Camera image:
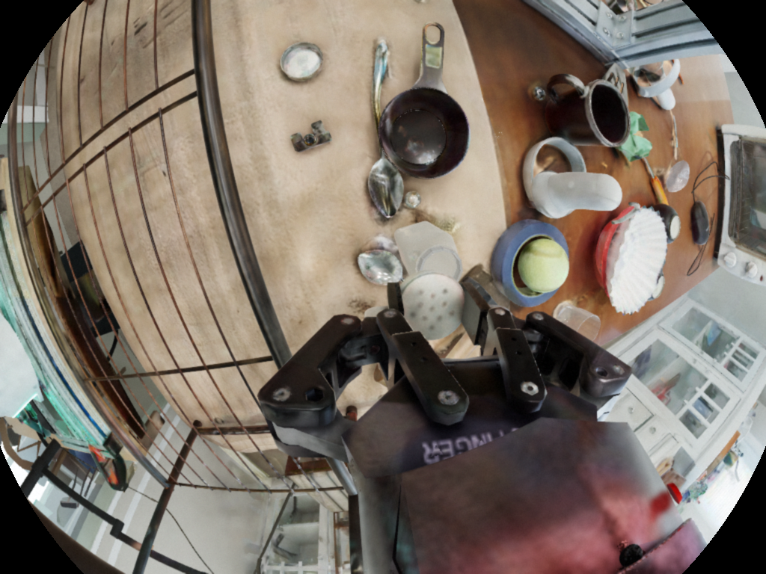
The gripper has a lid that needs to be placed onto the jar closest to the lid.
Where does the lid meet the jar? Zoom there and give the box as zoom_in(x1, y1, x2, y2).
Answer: zoom_in(330, 190, 490, 350)
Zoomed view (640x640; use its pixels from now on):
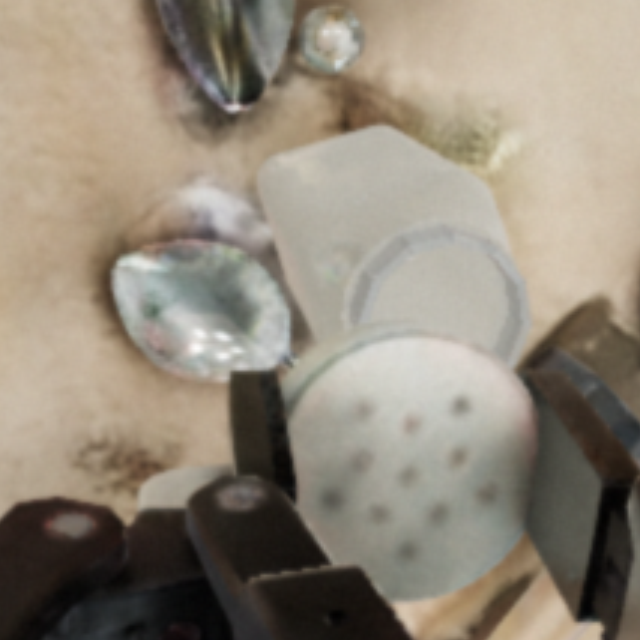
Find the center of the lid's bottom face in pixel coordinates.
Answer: [389, 448]
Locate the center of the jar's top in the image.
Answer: [446, 323]
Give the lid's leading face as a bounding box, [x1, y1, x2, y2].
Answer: [258, 319, 515, 572]
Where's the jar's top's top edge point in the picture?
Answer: [452, 234]
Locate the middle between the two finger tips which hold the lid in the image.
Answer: [394, 429]
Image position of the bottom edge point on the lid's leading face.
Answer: [385, 574]
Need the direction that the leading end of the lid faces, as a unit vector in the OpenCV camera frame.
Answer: [-0.04, -0.16, 0.99]
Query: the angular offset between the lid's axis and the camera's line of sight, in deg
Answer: 16
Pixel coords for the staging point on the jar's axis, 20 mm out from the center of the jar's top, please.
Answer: [478, 358]
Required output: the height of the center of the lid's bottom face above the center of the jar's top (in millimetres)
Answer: 46.1
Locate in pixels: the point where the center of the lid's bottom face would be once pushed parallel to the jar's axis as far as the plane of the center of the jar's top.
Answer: [333, 349]
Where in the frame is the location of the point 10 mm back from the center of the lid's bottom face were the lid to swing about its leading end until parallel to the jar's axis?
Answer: [405, 476]
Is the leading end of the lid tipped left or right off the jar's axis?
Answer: Right
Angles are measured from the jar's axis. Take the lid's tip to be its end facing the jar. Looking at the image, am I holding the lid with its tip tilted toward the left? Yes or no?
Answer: No
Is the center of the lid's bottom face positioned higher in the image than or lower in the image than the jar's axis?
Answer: Lower
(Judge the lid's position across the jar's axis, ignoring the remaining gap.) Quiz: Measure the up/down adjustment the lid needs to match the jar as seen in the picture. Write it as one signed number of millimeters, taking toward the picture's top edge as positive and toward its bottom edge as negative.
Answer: +4.6 mm
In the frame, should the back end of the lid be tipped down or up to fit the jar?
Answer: down
